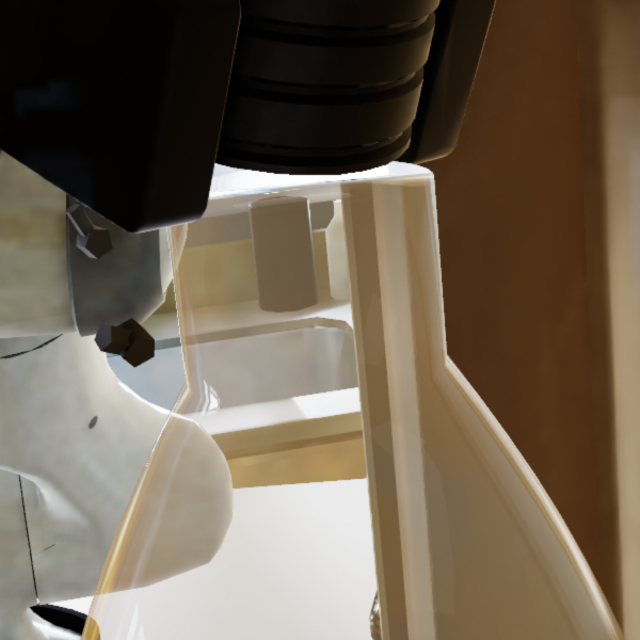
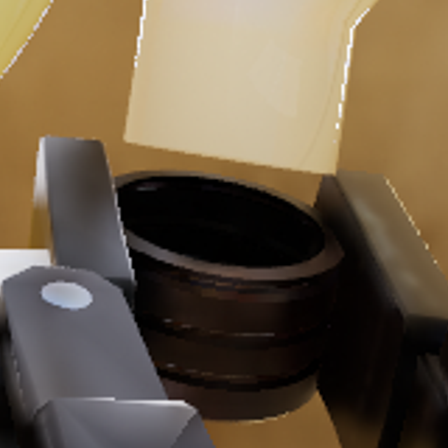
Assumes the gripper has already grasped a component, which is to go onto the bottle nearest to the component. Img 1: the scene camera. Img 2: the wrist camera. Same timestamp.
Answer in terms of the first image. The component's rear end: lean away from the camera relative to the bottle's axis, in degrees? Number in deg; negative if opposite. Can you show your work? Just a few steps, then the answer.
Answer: If it were straight, the component would be seen about 81° from end-on
It's seen about 70° from end-on
Its rear end leans 81 - 70 = 11° toward the camera, so its leading end points away from the camera
=> -11
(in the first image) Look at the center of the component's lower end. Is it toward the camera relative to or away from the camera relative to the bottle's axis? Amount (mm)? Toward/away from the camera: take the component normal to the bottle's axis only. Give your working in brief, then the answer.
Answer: The first image: leading end at (251, 111), bottle at (298, 187)
The second image: leading end at (216, 218), bottle at (228, 157)
Let g be the gap along the axis, d the offset away from the first image's camera, and s the offset to the right in the first image
s ≈ -3.6 mm
In the first image it looks 7.3 mm out along the axis: 0.98 g + 0.2 d = 7.3
In the second image it looks -0.3 mm across the axis (right is positive): 0.84 d + 0.54 s = -0.3
Solving: g = 7.0 mm, d = 2.0 mm
=> away, 2.0 mm
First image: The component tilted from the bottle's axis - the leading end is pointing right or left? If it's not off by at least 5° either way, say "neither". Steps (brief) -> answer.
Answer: Leading end at (251, 111)
10 mm back along its center line: (269, 6)
If it were straight, that would be at (240, 1)
The difference has a component of 28.1 px right
At about 11.12 px/mm, that's 28.1 / 11.12 = 2.5 mm
Its rear end leans asin(2.5 / 10) = 14° that way, so its leading end points left
=> left
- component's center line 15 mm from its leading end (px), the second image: (196, 334)
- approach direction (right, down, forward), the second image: [0.15, -0.99, 0.07]
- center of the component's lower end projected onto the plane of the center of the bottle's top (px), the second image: (225, 157)
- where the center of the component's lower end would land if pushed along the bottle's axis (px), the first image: (259, 187)
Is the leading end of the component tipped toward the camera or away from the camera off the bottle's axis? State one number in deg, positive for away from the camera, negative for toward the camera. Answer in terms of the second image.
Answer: -19
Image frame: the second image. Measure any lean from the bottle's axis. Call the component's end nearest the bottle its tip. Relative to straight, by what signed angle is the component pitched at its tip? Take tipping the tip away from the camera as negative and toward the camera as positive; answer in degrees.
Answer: +19°
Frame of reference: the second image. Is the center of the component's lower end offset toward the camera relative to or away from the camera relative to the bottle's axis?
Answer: toward
